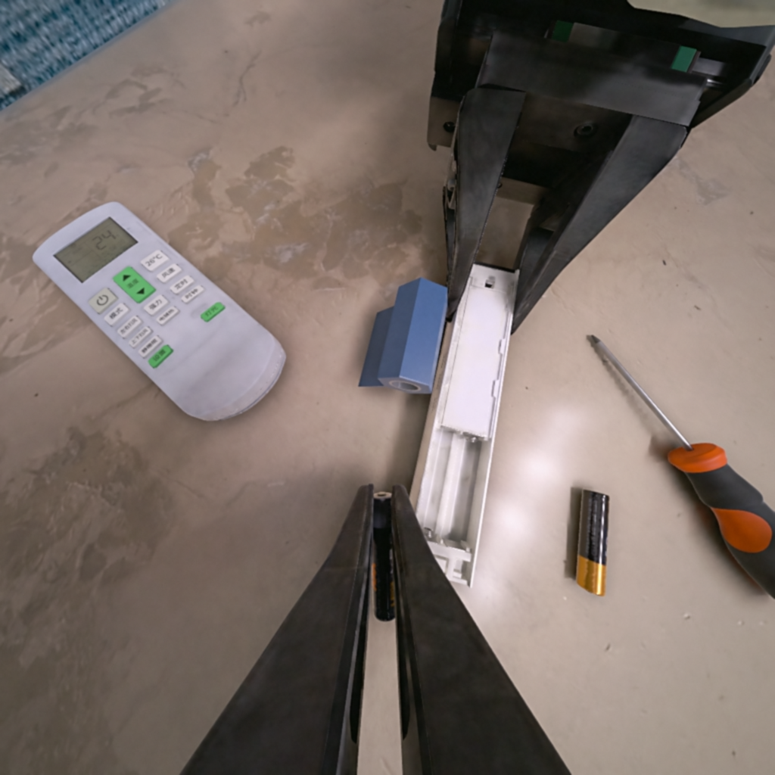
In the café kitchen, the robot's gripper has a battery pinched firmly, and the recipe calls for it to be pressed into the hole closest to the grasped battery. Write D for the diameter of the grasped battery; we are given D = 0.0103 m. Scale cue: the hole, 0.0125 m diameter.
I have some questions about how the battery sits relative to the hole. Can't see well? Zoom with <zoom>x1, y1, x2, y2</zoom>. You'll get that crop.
<zoom>200, 300, 520, 620</zoom>
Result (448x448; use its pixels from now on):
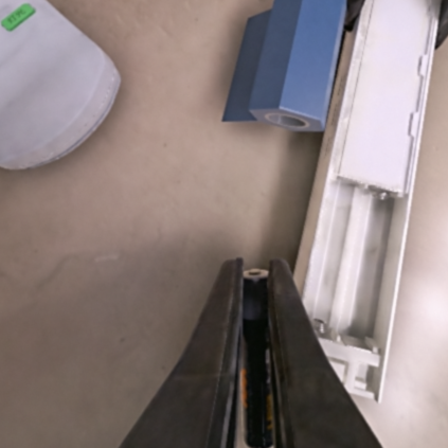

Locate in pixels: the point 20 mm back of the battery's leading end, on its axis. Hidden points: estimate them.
(257, 342)

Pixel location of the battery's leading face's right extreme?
(271, 269)

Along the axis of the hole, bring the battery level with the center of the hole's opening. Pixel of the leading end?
(285, 124)

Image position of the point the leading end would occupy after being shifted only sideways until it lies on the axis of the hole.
(254, 273)

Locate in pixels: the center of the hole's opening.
(286, 120)

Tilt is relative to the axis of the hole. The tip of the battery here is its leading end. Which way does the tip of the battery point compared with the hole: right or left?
Left

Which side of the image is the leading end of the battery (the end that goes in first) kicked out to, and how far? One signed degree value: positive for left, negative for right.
15°

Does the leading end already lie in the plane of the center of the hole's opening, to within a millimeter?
No

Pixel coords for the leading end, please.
(254, 270)

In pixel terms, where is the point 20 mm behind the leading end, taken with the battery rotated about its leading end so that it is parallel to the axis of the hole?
(239, 341)

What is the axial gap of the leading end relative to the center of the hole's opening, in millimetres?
47.2

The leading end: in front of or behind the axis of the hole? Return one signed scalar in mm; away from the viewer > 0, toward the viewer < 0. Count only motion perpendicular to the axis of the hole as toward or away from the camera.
4.9

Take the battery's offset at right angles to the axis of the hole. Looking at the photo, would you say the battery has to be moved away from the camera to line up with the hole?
No
